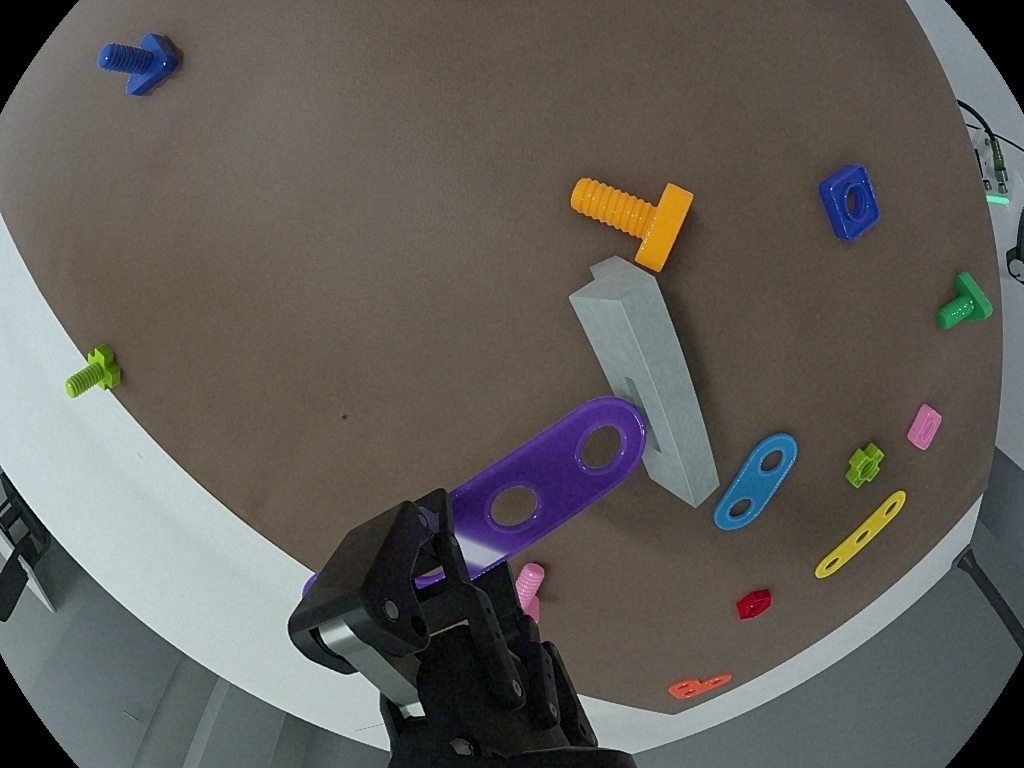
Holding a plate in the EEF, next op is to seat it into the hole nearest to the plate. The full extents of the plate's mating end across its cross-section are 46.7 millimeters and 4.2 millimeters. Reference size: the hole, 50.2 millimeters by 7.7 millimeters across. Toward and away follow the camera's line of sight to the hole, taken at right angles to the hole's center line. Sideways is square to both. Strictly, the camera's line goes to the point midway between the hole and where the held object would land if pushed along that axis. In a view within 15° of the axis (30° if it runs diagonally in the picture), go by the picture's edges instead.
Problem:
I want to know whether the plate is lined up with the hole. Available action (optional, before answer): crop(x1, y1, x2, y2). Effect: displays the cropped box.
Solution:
crop(410, 300, 740, 630)
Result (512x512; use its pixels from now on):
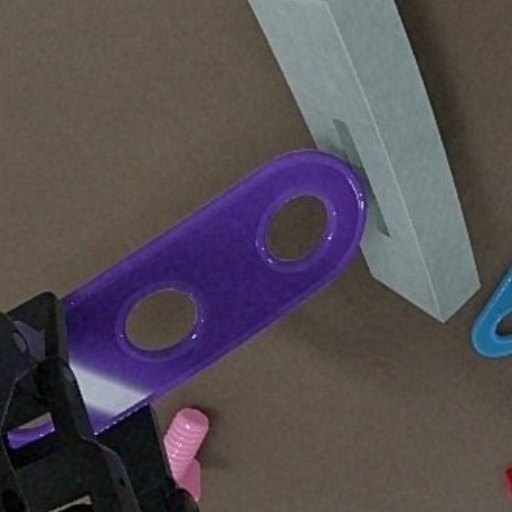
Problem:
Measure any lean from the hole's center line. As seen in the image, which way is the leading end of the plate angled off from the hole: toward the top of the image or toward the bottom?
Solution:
bottom
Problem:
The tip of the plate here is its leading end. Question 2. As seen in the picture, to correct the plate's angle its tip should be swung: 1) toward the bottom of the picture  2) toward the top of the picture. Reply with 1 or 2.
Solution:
2
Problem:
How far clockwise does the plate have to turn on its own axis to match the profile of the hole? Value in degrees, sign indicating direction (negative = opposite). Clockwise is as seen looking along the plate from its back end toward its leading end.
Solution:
1
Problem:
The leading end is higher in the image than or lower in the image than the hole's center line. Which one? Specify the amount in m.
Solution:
higher, 0.0002 m
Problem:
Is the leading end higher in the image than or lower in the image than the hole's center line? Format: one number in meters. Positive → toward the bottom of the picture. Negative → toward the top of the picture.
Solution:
-0.0002
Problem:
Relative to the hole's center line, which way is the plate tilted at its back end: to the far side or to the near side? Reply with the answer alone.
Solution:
far side
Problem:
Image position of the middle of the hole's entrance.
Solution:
(363, 181)
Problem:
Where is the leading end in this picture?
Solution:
(360, 182)
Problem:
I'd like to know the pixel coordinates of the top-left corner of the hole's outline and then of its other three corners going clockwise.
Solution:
(330, 116), (345, 122), (391, 238), (377, 231)
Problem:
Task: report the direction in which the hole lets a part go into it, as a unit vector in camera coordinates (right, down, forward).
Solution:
[0.81, -0.56, 0.17]
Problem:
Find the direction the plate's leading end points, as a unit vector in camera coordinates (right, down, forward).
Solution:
[0.84, -0.54, 0.10]
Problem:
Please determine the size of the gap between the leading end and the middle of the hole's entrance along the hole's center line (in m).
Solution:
0.0010 m
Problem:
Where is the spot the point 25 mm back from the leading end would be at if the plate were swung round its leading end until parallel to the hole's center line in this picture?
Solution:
(303, 229)
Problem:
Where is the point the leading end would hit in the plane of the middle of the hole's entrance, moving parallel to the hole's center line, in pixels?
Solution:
(362, 180)
